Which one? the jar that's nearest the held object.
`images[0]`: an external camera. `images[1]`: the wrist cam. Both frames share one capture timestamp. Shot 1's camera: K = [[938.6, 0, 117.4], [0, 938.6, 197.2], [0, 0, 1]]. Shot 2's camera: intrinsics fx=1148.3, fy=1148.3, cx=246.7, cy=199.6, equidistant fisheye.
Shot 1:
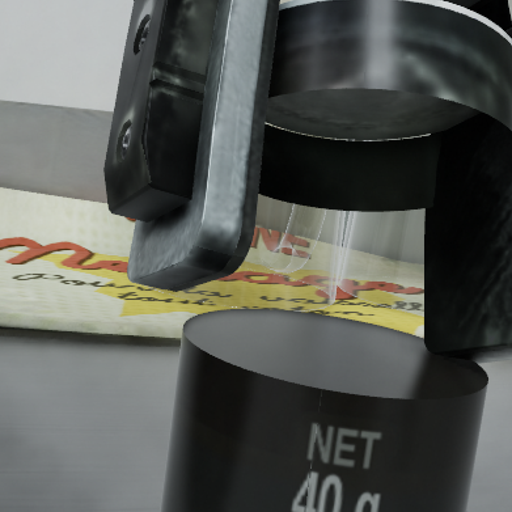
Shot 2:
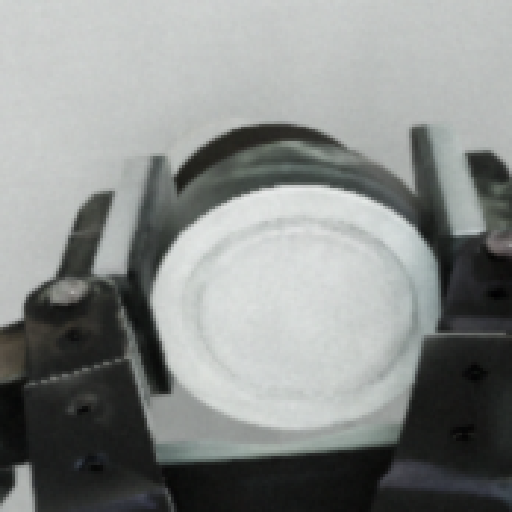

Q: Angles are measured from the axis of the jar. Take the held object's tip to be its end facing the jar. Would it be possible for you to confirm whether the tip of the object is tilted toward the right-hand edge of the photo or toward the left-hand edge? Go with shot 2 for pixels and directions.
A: It is tilted toward the right-hand edge.
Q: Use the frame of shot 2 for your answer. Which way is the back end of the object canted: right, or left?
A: It's canted left.
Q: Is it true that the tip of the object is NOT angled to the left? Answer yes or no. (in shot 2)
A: yes
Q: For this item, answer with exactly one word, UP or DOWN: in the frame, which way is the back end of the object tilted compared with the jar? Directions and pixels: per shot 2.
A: DOWN
